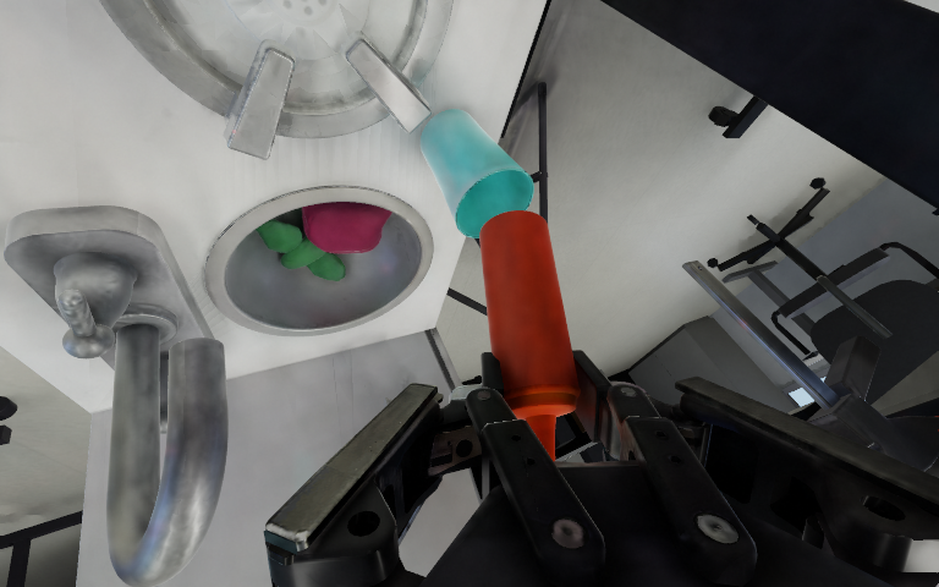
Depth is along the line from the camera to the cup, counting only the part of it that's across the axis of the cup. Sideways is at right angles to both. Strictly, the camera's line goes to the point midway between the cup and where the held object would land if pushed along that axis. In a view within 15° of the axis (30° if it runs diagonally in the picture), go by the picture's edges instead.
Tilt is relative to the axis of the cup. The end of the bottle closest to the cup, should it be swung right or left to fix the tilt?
It should be swung left.
